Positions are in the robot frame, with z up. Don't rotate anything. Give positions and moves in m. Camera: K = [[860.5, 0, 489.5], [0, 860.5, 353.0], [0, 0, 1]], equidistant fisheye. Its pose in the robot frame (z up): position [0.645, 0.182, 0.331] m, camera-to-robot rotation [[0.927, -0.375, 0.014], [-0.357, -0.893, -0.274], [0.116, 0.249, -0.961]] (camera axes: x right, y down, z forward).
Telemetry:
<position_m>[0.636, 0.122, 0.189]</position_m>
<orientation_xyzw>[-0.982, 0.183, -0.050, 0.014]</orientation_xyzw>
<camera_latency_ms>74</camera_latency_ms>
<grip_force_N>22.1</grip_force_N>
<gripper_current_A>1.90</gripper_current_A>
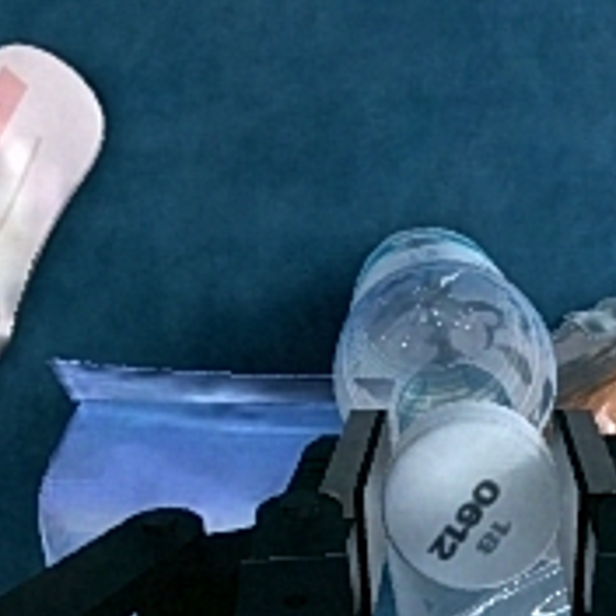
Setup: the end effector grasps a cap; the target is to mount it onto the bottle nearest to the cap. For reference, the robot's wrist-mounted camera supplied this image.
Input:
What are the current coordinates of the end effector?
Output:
[0.636, 0.122, 0.189]
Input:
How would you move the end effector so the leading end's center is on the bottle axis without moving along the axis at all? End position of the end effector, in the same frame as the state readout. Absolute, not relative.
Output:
[0.636, 0.122, 0.189]
